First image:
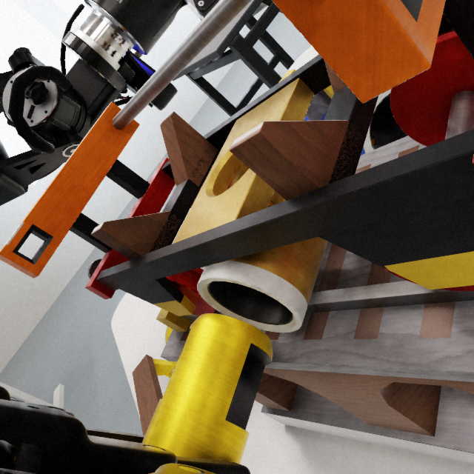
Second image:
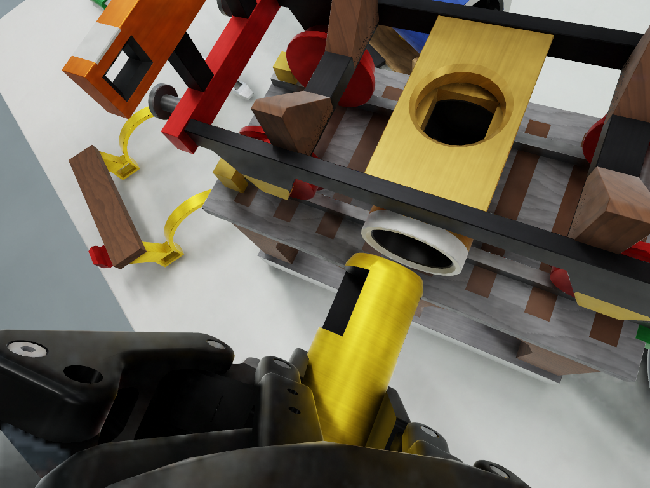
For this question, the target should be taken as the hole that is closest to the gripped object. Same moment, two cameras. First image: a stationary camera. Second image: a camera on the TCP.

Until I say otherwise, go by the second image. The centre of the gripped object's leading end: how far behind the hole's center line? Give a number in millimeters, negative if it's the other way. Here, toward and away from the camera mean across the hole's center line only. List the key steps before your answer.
The second image: leading end at (387, 268), hole at (409, 251)
The first image: leading end at (234, 330), hole at (247, 306)
Let g be the gap along the axis, d the offset away from the second image's camera, and s the offset to the right in the second image
s ≈ -5.1 mm
In the second image it looks 9.2 mm out along the axis: 0.96 g + 0.27 d = 9.2
In the first image it looks -1.3 mm across the axis (right is positive): 0.75 d + 0.66 s = -1.3
Solving: g = 8.8 mm, d = 2.8 mm
Answer: 2.8
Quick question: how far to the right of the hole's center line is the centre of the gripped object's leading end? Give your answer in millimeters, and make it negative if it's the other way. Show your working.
Leading end at (387, 268), hole at (409, 251)
Gap along the axis ≈ 8.7 mm
Pushed straight in, it lands at (396, 248)
Its miss has a component of 13.2 px to the left
Scale that way ≈ 2.58 px/mm
Offset = 13.2 / 2.58 = 5.1 mm
Answer: -5.1
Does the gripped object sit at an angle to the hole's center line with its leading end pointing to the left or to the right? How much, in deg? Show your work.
Leading end at (387, 268)
50 mm back along its center line: (338, 391)
If it were straight, that would be at (335, 390)
The difference has a component of 2.8 px to the right
At about 2.76 px/mm, that's 2.8 / 2.76 = 1.0 mm
Its tail end leans asin(1.0 / 50) = 1° that way, so its leading end points to the left
Answer: Left, 1 degree
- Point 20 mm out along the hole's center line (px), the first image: (228, 357)
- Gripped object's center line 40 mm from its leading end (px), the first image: (194, 443)
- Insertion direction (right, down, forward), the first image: [0.34, -0.82, 0.46]
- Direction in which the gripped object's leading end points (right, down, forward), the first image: [0.33, -0.81, 0.48]
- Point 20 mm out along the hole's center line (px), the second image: (389, 298)
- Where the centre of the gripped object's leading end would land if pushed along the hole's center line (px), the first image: (242, 309)
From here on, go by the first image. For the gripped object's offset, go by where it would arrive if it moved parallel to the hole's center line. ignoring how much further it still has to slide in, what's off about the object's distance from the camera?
it's too far
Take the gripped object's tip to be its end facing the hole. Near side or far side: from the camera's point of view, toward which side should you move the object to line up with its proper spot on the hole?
Near side
